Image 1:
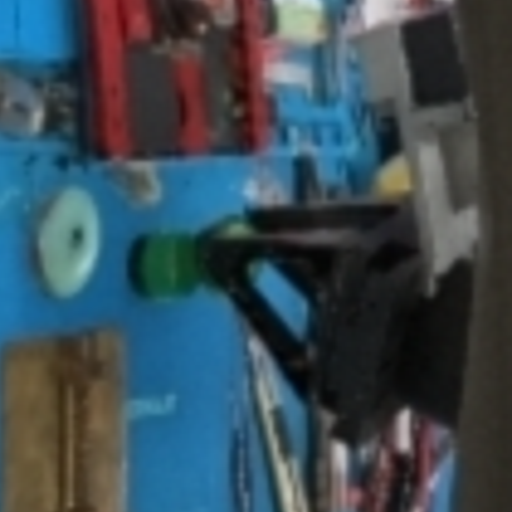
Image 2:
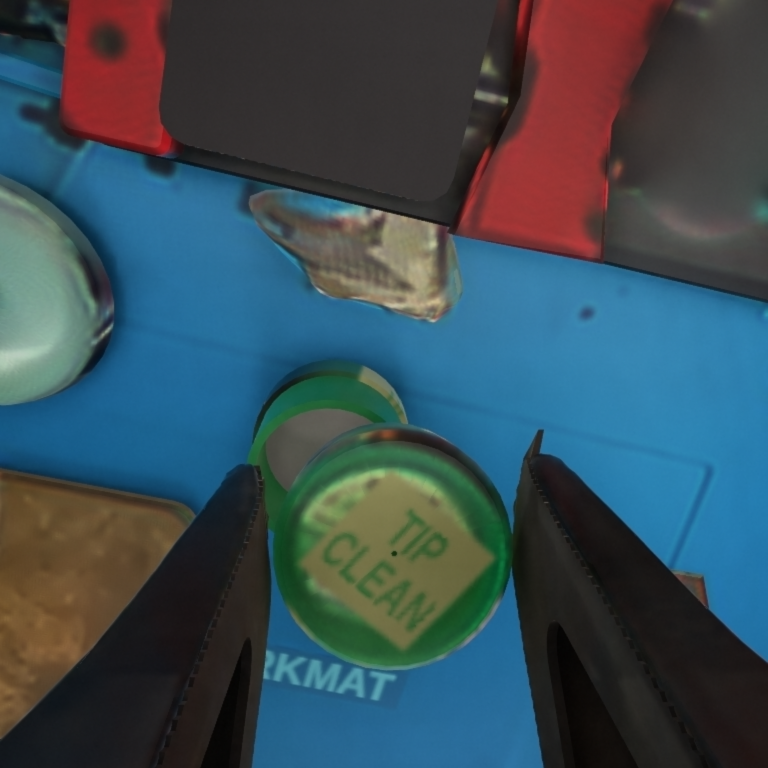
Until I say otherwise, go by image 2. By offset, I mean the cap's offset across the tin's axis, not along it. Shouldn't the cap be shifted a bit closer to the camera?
Yes

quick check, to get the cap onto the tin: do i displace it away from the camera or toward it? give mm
toward the camera, 3 mm

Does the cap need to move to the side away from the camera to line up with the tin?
No

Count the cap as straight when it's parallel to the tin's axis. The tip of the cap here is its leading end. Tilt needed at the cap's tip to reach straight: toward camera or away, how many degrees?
Toward, 16.6°

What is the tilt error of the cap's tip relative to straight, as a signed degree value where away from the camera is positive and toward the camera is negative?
+16.6°

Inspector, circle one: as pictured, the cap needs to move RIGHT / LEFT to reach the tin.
Left
